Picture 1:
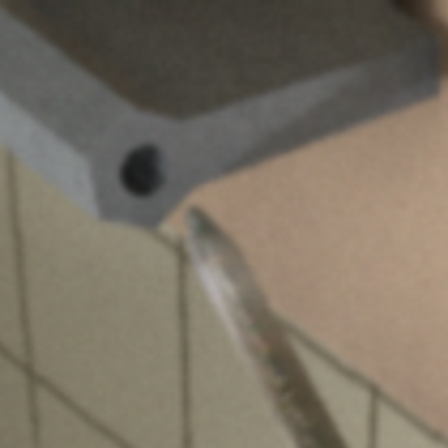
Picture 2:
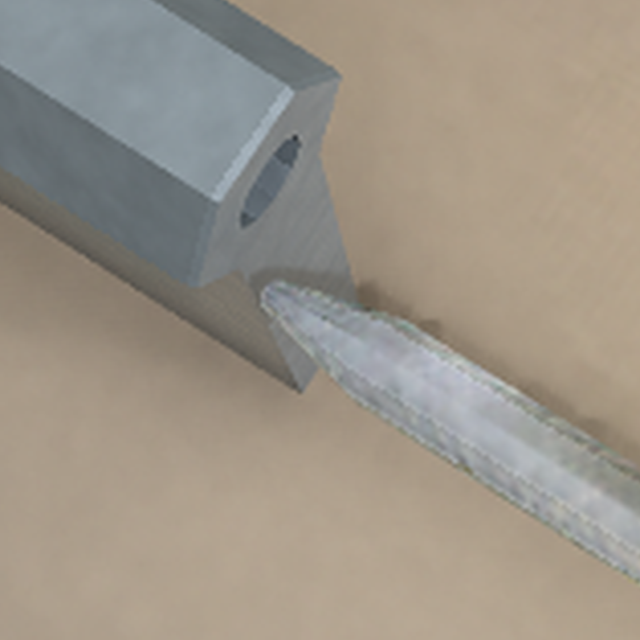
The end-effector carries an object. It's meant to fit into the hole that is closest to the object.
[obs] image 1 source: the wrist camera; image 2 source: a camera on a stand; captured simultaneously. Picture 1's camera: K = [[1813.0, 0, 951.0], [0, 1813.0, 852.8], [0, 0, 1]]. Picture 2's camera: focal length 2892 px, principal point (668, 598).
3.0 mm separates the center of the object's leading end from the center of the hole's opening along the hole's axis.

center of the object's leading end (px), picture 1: (193, 213)
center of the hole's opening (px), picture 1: (145, 171)
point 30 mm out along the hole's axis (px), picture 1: (320, 305)
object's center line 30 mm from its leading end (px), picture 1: (283, 382)
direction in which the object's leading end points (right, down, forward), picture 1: [-0.50, -0.76, 0.42]
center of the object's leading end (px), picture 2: (272, 294)
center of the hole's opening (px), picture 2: (269, 182)
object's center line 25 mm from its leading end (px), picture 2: (601, 501)
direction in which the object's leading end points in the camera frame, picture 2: [-0.78, -0.50, 0.38]
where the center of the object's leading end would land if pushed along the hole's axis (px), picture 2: (229, 266)
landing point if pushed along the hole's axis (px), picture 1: (177, 200)

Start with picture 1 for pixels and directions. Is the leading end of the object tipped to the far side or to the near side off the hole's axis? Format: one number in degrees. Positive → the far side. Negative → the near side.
+10

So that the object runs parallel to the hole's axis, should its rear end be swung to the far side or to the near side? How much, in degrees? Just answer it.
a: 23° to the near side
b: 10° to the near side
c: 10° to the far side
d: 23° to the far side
c

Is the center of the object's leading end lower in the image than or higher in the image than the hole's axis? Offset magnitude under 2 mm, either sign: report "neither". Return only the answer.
neither

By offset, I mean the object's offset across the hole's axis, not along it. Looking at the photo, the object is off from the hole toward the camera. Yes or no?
No

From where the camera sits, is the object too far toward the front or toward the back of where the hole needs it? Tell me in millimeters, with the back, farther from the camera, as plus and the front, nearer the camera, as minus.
+6 mm
